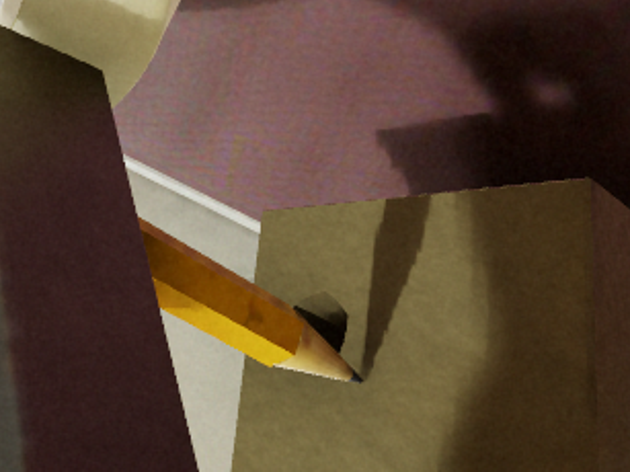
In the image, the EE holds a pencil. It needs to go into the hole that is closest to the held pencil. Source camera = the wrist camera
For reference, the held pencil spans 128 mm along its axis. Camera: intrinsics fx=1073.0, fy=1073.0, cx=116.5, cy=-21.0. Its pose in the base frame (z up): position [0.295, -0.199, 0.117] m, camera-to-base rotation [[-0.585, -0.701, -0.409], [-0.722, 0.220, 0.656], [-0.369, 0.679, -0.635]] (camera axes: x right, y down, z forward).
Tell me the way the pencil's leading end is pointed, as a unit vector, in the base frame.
[-0.97, -0.09, -0.22]
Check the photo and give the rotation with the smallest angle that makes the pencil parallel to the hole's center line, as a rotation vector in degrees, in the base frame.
[1, -5, -3]
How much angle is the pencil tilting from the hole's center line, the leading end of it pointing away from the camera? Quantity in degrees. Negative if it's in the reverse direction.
-5
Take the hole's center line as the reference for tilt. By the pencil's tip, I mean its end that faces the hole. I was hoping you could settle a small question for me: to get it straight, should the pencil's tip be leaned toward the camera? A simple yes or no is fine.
No
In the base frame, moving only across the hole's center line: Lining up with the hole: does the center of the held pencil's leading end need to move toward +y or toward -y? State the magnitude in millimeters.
8.1 mm +y
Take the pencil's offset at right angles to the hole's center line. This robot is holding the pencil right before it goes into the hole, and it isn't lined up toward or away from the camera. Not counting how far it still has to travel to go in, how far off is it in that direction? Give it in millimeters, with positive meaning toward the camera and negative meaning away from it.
+9.9 mm
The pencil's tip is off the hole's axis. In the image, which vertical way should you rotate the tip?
Up
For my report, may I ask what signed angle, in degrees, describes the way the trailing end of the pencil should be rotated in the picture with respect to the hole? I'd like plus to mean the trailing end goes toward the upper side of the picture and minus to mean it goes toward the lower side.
-4°
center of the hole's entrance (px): x=316, y=329
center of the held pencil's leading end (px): x=360, y=380
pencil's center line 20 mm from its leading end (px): x=263, y=326
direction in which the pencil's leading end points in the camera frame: [0.71, 0.52, 0.48]
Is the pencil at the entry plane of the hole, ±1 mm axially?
yes
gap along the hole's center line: 0.3 mm
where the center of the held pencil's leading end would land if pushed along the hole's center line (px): x=361, y=381
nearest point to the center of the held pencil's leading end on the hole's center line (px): x=315, y=328
